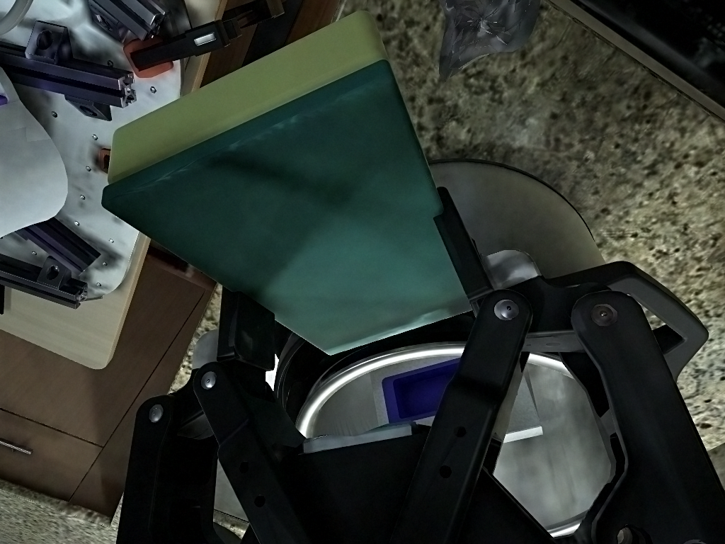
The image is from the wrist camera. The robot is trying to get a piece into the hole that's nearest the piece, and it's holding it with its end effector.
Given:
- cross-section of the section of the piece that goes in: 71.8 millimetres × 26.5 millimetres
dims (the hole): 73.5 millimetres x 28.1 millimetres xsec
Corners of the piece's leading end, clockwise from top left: (321,307), (463,257), (481,308), (329,356)
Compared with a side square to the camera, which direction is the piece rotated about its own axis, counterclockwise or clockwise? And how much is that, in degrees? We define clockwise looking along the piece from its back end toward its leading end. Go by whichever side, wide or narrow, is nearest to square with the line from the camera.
Clockwise, 22.1 deg
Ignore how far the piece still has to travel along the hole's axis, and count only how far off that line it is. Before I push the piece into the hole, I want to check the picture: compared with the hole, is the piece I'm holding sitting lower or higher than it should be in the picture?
higher
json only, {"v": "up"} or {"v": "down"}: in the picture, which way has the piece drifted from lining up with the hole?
{"v": "up"}
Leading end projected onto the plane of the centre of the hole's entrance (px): (450,373)
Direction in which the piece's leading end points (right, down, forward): [0.34, 0.42, 0.84]
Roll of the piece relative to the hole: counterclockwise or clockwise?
Counterclockwise
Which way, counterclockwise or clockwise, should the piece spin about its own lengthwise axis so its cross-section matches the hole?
Clockwise
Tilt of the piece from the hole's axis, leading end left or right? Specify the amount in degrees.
Left, 0.8 deg
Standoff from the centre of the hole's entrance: 132 mm
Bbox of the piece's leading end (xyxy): [321, 257, 481, 356]
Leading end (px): (395,307)
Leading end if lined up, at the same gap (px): (386,327)
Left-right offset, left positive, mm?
-5 mm
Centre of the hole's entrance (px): (445,386)
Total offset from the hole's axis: 10 mm
